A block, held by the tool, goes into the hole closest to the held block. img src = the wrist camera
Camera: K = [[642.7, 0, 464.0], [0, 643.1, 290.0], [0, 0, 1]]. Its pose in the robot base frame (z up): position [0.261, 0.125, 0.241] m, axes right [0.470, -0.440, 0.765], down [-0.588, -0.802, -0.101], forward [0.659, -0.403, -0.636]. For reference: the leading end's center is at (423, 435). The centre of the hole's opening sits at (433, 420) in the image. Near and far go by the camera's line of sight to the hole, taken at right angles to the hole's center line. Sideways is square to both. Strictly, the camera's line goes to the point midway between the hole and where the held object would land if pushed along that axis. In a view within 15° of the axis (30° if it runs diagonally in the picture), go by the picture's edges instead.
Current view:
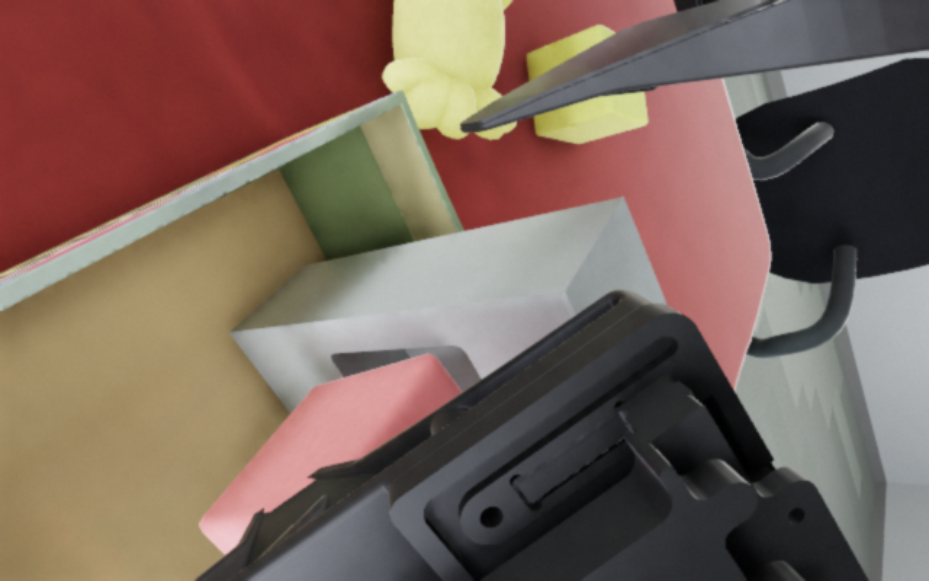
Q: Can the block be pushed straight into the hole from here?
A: No. Swing the block's back end 2° left and 3° farther from the camera, pivoting on its leading end. Twist it 8° clockwise, as seen from its back end. Move the block 1.0 mm farther from the camera. Then push it straight in.
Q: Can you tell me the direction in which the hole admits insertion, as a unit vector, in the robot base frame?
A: [1.00, 0.00, 0.00]
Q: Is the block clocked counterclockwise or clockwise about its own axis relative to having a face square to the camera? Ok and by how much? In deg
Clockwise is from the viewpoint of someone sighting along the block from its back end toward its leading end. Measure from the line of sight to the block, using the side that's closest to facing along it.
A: 31° clockwise
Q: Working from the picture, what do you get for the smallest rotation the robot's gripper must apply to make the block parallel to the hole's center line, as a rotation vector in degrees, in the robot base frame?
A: [0, -4, 0]
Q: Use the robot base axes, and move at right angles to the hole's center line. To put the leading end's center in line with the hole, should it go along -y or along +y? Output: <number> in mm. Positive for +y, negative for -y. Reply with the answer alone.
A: -0.6
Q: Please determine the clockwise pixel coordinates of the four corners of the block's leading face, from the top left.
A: (315, 383), (434, 349), (541, 492), (415, 501)
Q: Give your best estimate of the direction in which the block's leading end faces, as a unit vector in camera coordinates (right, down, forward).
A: [0.42, -0.57, 0.70]
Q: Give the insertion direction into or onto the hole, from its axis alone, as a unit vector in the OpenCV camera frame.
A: [0.47, -0.59, 0.66]
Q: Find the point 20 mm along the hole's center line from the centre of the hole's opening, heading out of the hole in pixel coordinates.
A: (402, 465)
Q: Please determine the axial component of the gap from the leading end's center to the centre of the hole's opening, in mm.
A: 7.4
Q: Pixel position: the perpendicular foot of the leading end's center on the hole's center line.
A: (422, 436)
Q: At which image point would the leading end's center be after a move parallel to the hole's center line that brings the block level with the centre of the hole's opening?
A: (434, 419)
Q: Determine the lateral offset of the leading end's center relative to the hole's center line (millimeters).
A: 1.0
